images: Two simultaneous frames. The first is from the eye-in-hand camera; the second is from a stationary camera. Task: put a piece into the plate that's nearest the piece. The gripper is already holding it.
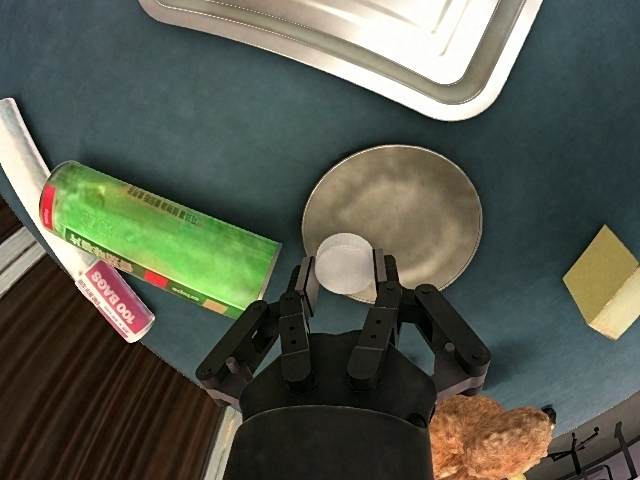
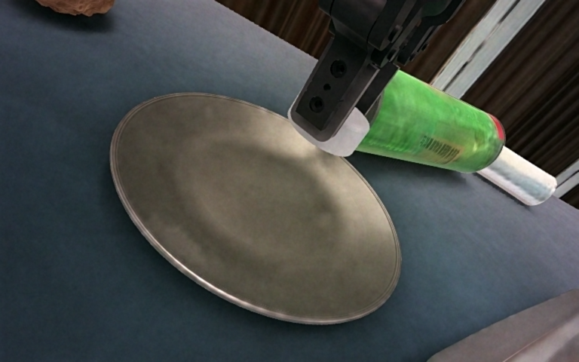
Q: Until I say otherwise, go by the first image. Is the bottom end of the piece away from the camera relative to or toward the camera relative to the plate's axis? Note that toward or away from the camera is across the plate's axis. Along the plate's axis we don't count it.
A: Away

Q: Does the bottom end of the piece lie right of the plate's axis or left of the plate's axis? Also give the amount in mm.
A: 35.2 mm left

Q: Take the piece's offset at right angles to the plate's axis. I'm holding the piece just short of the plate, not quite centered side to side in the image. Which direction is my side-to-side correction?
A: Rightward.

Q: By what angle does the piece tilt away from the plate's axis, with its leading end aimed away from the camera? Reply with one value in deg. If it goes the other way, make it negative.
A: 1
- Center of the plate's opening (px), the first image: [394, 236]
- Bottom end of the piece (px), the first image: [345, 257]
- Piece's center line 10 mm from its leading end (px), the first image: [344, 266]
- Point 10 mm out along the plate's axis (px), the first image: [395, 244]
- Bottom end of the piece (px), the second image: [320, 131]
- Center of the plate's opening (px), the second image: [278, 177]
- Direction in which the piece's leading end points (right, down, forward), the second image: [-0.48, 0.71, 0.52]
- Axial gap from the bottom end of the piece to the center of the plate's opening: 15.5 mm
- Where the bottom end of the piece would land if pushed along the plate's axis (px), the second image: [305, 154]
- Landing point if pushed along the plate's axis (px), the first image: [346, 245]
